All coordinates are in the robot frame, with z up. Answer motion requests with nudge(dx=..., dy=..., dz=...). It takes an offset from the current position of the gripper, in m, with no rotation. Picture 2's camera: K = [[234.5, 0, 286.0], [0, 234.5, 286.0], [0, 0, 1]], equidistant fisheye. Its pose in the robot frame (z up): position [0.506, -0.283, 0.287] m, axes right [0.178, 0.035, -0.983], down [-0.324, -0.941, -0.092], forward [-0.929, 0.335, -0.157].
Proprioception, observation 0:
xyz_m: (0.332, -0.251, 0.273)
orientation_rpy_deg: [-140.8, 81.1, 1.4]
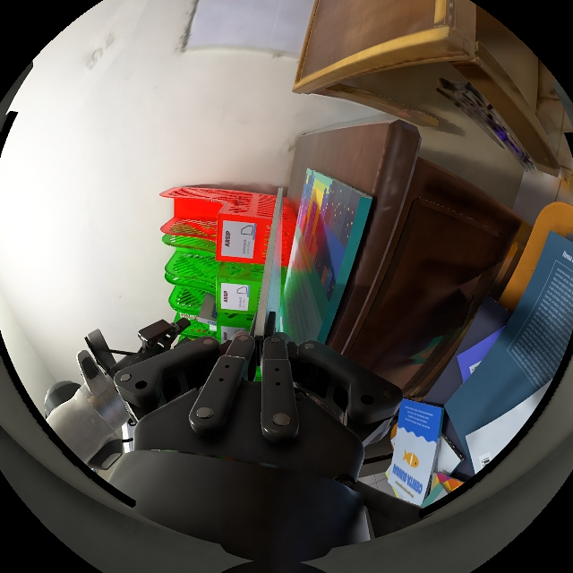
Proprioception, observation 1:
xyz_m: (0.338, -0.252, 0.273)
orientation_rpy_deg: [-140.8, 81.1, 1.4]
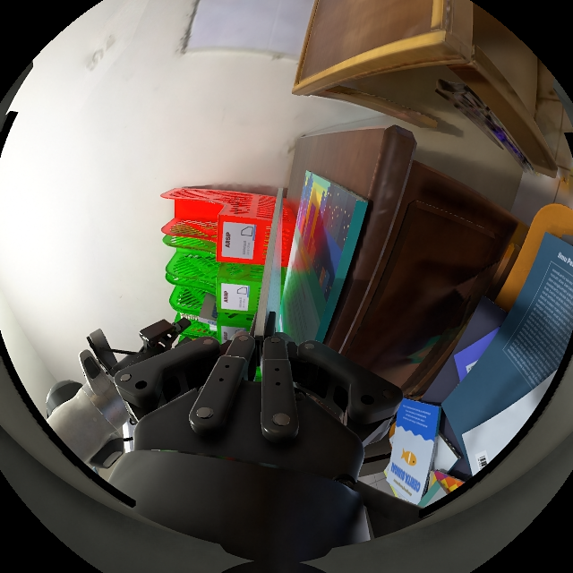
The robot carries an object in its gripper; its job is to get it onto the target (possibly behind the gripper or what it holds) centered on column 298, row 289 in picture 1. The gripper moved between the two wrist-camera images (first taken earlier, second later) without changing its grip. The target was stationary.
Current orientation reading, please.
[-140.8, 81.1, 1.4]
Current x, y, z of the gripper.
(0.338, -0.252, 0.273)
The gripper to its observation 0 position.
nudge(dx=-0.006, dy=0.001, dz=0.000)
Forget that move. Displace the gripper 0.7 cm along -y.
nudge(dx=0.000, dy=-0.007, dz=0.000)
